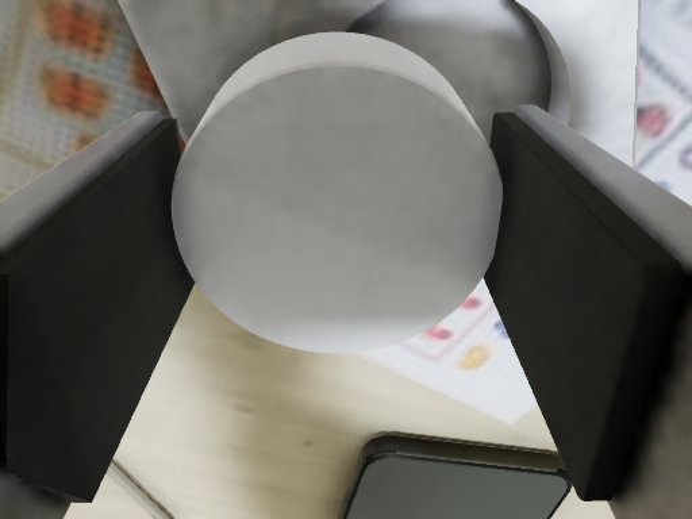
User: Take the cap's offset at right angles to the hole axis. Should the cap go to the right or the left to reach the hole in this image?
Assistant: The right
